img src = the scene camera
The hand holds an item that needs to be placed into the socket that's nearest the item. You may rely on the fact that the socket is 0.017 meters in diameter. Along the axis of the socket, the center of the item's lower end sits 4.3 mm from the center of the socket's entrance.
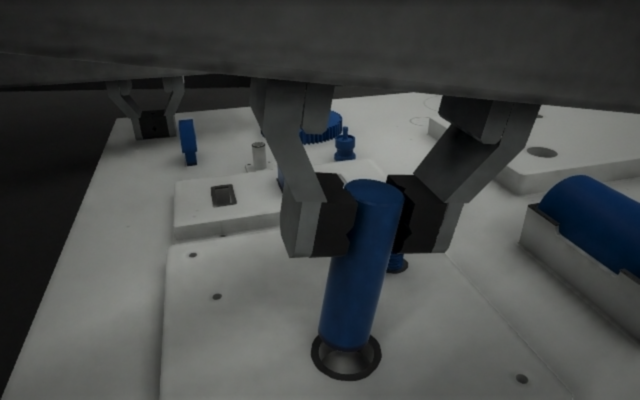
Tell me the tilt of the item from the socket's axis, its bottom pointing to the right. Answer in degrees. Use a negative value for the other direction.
-9
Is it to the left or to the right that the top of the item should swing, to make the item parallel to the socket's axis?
Left
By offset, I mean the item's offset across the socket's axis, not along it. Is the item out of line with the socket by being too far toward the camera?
No
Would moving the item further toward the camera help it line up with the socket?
Yes
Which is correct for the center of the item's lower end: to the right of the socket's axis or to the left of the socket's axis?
Left
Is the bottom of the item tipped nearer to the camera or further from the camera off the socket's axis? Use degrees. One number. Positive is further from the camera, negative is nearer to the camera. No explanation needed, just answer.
-3
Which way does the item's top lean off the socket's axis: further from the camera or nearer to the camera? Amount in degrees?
Further, 3 deg
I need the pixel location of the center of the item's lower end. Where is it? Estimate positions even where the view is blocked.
(343, 334)
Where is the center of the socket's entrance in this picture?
(346, 351)
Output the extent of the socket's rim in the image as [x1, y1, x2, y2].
[319, 331, 374, 373]
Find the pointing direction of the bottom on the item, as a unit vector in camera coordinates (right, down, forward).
[-0.14, 0.89, 0.43]
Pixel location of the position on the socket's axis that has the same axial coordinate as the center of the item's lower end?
(346, 341)
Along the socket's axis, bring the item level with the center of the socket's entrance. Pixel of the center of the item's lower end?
(342, 344)
